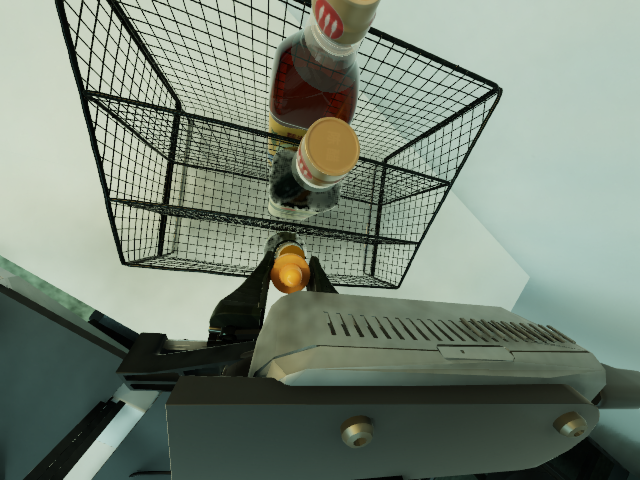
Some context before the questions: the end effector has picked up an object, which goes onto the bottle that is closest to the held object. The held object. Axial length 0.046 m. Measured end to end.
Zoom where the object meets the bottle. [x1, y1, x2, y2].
[240, 210, 340, 310]
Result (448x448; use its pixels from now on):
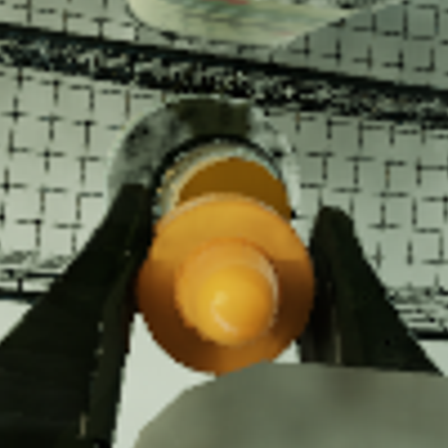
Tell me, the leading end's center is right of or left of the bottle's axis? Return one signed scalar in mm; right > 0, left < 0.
-5.2
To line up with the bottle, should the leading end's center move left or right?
Right
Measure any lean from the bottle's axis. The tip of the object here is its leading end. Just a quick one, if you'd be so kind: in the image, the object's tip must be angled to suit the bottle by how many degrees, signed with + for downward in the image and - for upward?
-4°
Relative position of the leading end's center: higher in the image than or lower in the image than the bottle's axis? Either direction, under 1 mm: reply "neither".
Lower
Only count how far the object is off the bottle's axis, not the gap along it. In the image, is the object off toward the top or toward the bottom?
Bottom
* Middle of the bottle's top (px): [233, 217]
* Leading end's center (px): [222, 277]
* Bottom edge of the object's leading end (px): [223, 362]
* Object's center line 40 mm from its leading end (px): [237, 305]
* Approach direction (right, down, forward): [-0.26, -0.03, 0.97]
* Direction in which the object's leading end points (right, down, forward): [-0.20, 0.05, 0.98]
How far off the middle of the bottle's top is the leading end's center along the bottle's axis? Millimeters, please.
Can't tell exactly from nearly end-on: about 17 to 38 mm. A look from the side would help.
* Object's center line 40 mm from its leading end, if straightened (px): [253, 324]
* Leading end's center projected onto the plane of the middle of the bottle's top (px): [209, 257]
